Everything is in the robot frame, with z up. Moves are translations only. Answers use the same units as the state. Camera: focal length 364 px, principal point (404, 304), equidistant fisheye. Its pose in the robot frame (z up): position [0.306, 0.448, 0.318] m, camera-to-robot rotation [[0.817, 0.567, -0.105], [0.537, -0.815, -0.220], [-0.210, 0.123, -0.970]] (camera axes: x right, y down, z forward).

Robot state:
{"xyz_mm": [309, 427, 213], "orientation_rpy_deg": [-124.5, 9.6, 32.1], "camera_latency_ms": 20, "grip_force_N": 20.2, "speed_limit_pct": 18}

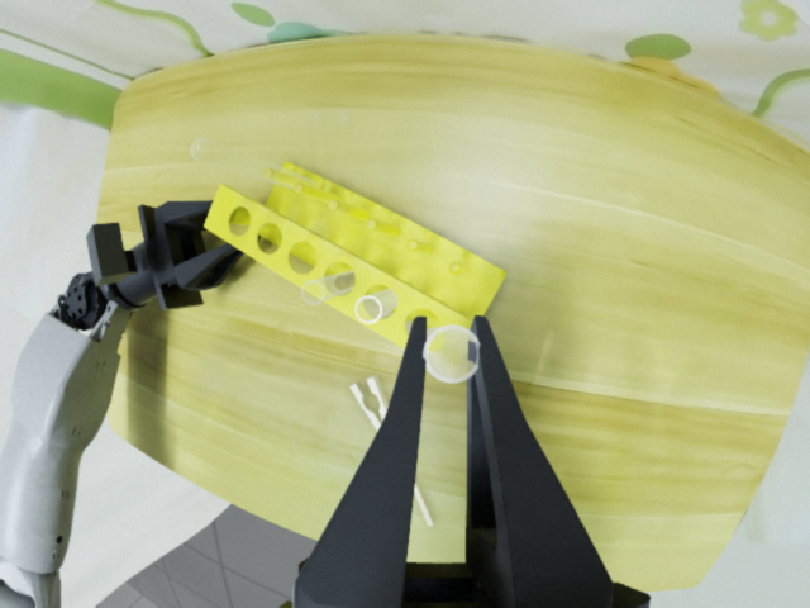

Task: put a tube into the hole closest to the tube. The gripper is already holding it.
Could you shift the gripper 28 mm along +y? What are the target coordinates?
[309, 455, 213]

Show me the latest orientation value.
[-124.5, 9.6, 32.1]
